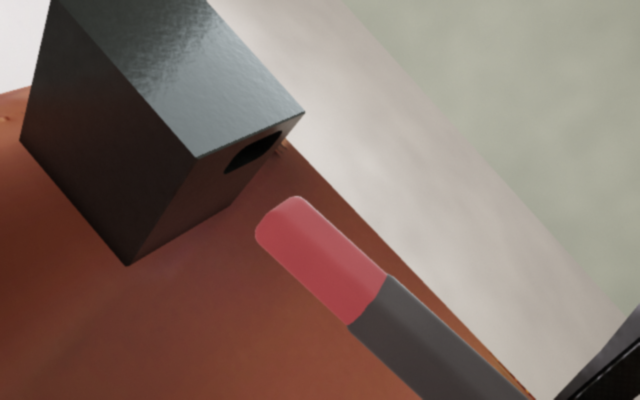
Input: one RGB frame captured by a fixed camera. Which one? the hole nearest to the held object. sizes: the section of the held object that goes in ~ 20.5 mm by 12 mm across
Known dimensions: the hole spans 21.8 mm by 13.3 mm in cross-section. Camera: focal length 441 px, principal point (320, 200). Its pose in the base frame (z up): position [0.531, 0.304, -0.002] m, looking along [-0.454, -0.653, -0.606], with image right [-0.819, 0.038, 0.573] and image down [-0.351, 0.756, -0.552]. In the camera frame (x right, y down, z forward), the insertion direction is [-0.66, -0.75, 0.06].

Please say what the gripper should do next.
Swing the held object's rear end 7 degrees to the left, pivoting on its leading end. Twist it 8 degrees anticlockwise, as seen from its rear end. Shift the held object 7.3 mm to the right and 0.7 mm toward the viewer. Then push it straight in.

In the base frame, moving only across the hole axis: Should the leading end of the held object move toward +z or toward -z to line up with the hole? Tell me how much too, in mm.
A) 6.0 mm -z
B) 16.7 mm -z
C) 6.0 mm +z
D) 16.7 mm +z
C

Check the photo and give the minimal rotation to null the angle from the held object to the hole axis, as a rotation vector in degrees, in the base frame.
[-4, -5, -3]

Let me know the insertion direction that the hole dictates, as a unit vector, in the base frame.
[0.78, -0.63, 0.00]
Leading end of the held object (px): (272, 211)
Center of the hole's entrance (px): (253, 151)
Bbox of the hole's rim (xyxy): [223, 130, 281, 174]
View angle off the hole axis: 77 degrees
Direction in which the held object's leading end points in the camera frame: [-0.75, -0.66, 0.07]
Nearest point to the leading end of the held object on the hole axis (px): (291, 194)
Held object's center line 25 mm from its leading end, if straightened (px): (330, 278)
